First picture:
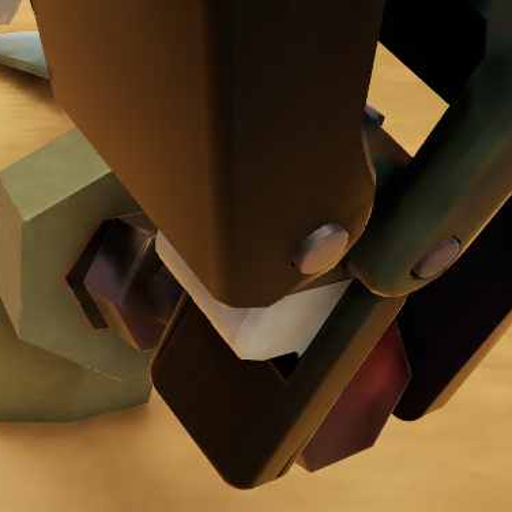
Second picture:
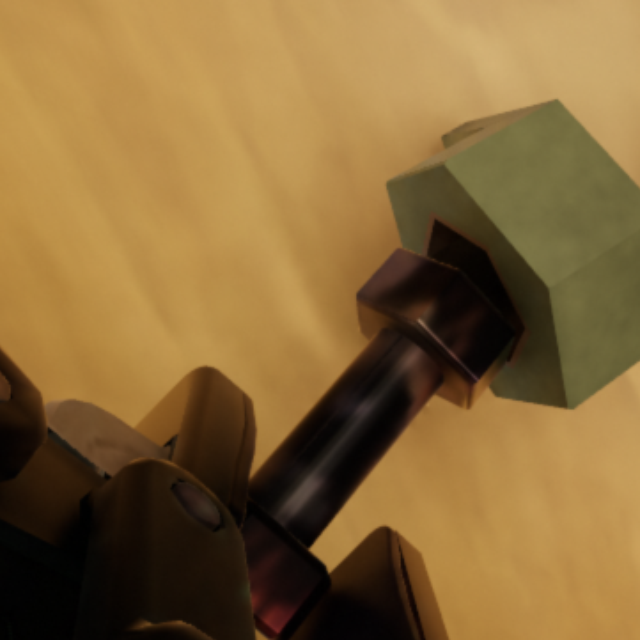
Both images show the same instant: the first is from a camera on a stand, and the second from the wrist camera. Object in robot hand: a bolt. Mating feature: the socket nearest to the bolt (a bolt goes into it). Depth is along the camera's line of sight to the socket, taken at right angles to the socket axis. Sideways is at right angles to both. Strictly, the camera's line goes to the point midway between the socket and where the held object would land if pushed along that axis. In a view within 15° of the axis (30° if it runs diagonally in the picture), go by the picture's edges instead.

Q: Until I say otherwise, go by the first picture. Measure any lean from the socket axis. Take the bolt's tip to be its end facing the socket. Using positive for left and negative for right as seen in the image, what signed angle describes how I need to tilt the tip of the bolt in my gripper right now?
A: -15°

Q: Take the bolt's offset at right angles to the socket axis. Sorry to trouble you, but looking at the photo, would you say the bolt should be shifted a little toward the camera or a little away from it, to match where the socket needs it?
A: away

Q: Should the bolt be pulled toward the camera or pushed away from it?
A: pushed

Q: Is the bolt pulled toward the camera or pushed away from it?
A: pulled
